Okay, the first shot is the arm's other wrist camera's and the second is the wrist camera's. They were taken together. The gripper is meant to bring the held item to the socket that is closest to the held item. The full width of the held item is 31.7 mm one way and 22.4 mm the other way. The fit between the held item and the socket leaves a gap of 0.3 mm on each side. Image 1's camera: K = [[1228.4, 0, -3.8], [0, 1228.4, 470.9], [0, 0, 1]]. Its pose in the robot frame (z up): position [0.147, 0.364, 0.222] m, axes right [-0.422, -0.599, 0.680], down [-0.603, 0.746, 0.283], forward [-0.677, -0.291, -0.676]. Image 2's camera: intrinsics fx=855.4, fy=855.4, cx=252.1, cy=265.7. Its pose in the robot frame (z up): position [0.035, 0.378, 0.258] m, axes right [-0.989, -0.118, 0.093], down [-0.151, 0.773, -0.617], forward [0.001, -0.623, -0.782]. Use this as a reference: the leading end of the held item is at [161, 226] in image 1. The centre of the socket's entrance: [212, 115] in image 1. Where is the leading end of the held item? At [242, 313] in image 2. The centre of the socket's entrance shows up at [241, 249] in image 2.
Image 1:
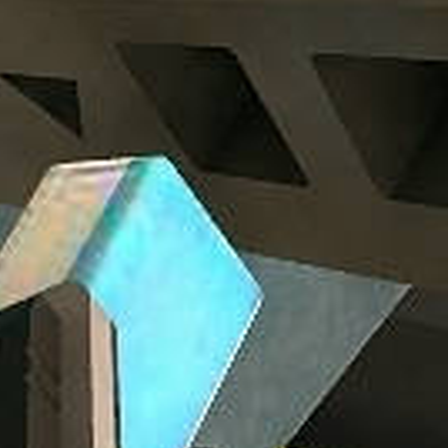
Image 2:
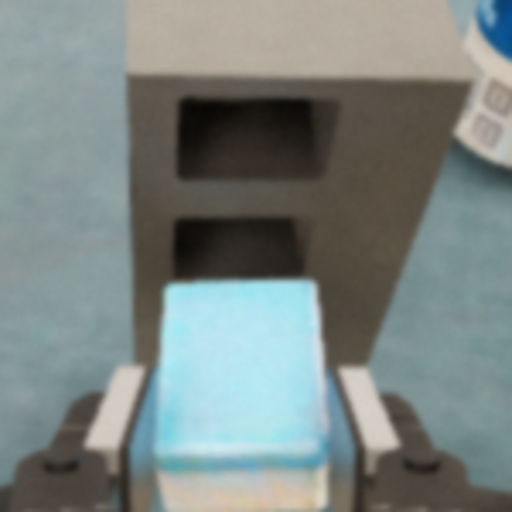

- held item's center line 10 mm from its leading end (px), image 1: [132, 280]
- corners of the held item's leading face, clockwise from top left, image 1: [50, 159], [167, 148], [270, 293], [156, 291]
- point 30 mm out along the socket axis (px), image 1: [118, 277]
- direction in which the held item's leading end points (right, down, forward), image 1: [0.46, -0.84, 0.28]
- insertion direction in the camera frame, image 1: [0.50, -0.85, 0.15]
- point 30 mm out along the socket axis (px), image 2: [252, 356]
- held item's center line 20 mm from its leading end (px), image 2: [242, 387]
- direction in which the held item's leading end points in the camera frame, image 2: [-0.01, -0.71, 0.71]
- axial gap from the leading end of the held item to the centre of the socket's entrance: 21.4 mm
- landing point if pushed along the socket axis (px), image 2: [235, 238]
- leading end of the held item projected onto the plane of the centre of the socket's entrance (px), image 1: [229, 109]
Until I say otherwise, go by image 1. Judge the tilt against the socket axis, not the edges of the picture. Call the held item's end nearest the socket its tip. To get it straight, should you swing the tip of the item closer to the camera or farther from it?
closer
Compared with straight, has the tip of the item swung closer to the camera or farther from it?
farther
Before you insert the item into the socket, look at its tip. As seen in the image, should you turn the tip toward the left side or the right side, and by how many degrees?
The right side, 2 degrees
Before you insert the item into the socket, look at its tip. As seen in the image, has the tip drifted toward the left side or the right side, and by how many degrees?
The left side, 2 degrees
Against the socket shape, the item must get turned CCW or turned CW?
CW
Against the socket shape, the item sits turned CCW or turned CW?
CCW
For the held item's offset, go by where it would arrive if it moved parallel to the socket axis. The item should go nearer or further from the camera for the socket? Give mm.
Further, 4.2 mm.
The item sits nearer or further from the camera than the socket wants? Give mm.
Nearer, 4.2 mm.
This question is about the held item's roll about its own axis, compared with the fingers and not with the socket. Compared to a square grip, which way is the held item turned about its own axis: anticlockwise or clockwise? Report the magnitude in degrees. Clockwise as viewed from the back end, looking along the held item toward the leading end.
3° anticlockwise
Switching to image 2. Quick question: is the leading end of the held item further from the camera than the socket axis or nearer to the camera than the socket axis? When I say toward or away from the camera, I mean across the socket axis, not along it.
nearer
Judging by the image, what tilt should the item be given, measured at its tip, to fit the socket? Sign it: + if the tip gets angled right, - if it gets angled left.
-4°
